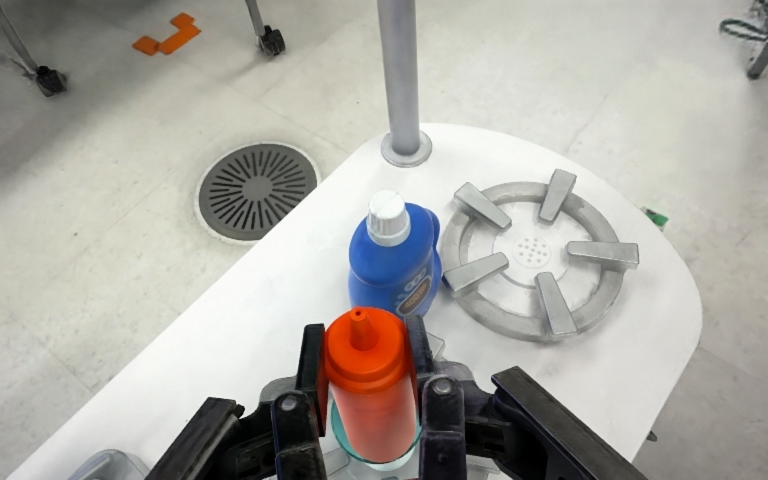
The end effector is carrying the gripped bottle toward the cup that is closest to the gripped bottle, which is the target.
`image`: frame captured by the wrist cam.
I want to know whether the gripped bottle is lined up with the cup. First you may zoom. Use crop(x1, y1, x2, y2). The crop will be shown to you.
crop(300, 260, 520, 480)
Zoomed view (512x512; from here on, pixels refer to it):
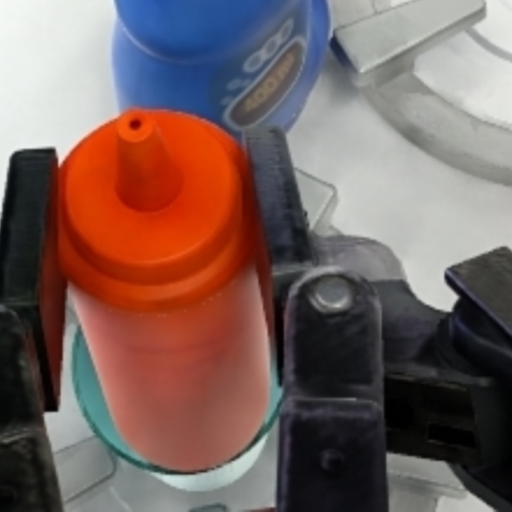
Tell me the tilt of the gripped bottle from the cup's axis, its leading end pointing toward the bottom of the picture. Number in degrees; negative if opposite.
7
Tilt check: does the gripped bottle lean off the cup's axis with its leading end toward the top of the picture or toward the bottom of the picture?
Down
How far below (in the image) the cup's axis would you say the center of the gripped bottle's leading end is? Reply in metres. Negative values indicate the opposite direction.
0.0074
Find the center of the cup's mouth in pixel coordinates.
(181, 356)
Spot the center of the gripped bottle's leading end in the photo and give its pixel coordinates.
(189, 388)
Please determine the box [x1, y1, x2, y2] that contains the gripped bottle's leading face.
[109, 310, 271, 473]
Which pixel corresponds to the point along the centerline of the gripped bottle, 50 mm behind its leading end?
(171, 294)
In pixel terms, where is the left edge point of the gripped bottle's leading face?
(108, 389)
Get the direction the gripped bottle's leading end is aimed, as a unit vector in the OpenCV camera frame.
[0.06, 0.62, 0.78]
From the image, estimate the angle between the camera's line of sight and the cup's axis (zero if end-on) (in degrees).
14 degrees
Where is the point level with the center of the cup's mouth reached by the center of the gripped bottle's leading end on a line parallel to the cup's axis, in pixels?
(190, 391)
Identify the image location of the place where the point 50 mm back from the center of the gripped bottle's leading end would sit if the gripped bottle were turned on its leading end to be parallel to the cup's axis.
(170, 328)
